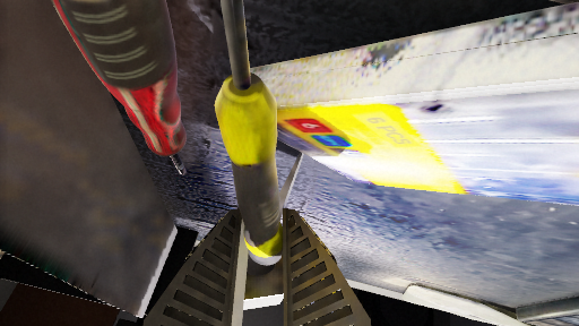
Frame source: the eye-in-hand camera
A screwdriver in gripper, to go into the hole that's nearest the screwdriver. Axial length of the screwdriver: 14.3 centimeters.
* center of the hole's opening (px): (256, 255)
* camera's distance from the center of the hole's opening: 14.5 cm
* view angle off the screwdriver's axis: 17°
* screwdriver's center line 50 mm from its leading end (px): (259, 197)

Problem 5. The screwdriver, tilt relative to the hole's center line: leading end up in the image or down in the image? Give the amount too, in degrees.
down, 1°
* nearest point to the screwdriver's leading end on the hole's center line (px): (256, 254)
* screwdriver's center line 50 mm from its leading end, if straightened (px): (274, 201)
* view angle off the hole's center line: 14°

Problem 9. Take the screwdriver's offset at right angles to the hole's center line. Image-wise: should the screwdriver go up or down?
Down

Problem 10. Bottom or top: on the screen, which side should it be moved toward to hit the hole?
bottom
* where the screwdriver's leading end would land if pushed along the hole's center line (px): (265, 249)
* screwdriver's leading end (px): (265, 248)

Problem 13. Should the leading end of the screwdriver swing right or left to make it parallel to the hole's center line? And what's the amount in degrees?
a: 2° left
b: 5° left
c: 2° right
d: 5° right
b

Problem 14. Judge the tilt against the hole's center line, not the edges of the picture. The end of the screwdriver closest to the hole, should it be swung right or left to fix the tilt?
It should be swung left.
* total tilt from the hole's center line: 5°
